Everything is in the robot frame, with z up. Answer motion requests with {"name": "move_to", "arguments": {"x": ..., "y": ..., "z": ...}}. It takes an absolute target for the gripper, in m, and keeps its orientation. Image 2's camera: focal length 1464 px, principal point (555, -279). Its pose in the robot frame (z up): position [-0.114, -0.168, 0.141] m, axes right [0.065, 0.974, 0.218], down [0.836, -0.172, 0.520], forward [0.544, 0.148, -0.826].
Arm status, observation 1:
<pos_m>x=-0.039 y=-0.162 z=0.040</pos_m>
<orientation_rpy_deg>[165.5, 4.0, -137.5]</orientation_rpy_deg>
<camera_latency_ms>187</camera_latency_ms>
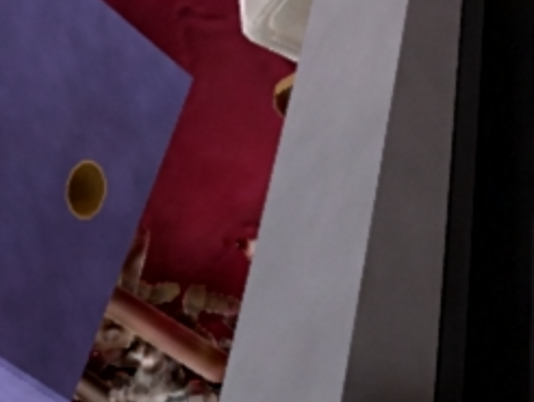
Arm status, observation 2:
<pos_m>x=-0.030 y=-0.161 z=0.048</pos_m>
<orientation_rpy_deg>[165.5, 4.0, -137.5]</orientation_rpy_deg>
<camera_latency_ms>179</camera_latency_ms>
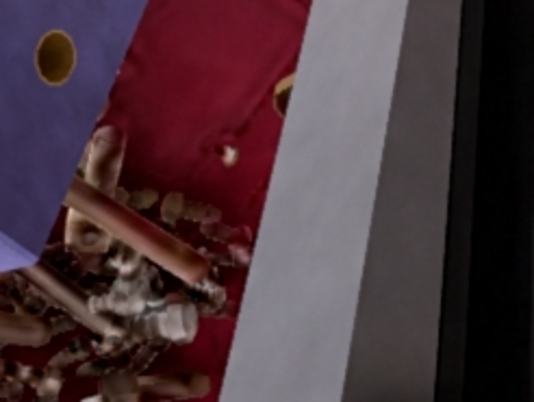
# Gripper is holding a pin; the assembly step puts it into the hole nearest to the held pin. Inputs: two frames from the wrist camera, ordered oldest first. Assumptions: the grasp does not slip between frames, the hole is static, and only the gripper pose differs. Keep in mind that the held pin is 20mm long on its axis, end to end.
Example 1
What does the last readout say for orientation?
[165.5, 4.0, -137.5]
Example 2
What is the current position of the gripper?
x=-0.030 y=-0.161 z=0.048
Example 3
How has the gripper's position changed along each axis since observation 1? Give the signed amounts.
x=0.009 y=0.001 z=0.008
